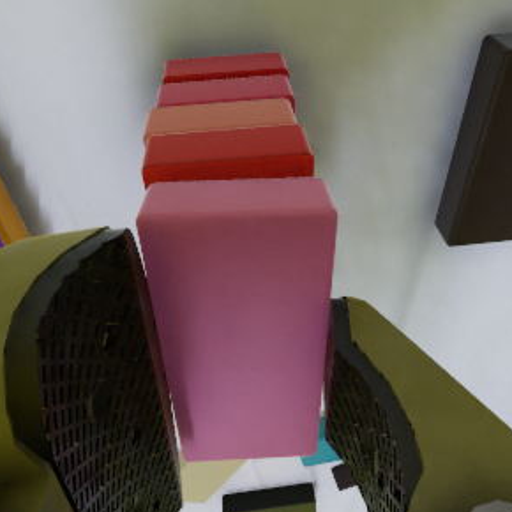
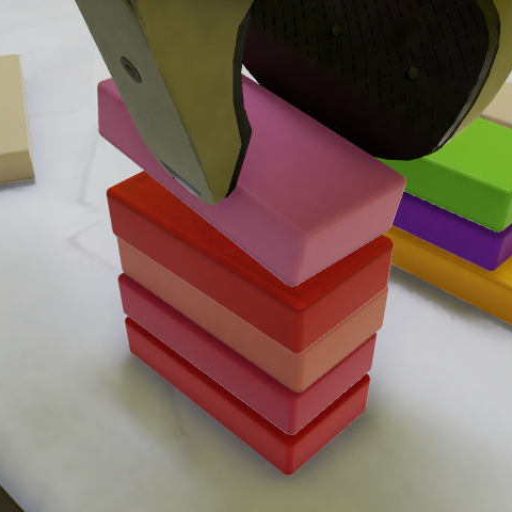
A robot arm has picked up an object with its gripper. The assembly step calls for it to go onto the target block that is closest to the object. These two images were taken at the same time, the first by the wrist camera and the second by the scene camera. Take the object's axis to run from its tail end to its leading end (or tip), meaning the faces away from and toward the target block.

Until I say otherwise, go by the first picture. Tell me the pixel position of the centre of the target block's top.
(240, 288)

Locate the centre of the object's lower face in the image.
(244, 317)

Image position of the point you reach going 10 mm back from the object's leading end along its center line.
(245, 353)

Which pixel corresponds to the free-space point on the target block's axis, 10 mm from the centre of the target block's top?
(244, 324)

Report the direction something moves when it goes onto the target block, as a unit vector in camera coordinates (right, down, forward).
[-0.10, -0.70, 0.71]

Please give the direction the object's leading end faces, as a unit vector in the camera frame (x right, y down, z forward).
[-0.05, -0.59, 0.81]

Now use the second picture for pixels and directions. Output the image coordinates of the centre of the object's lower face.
(237, 180)

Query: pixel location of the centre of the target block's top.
(241, 212)

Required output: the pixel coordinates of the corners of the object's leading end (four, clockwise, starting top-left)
(95, 134), (197, 96), (392, 230), (290, 291)

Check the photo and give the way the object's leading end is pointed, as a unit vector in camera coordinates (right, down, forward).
[-0.09, 0.68, 0.73]

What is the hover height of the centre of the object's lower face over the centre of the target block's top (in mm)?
7.7 mm

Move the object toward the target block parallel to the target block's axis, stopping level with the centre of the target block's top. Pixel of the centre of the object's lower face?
(238, 211)

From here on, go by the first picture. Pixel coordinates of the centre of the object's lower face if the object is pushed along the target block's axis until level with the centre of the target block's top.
(241, 290)

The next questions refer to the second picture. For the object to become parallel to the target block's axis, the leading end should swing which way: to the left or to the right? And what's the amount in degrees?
right, 7.7°

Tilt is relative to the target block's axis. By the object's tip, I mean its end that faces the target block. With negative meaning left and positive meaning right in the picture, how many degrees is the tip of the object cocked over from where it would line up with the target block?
-7.7°

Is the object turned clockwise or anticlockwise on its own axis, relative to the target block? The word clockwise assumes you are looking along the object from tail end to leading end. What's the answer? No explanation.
clockwise

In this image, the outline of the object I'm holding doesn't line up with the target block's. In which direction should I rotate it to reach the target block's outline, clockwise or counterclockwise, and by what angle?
Counterclockwise, 1.8°.

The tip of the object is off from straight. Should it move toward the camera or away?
toward

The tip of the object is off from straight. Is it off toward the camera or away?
away

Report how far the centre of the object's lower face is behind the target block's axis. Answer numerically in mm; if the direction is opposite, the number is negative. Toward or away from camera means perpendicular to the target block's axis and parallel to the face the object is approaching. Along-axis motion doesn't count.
0.3

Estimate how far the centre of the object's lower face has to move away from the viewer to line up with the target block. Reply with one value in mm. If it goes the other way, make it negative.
-0.3

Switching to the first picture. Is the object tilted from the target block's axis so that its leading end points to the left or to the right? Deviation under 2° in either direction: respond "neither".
right

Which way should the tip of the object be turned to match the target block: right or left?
Left
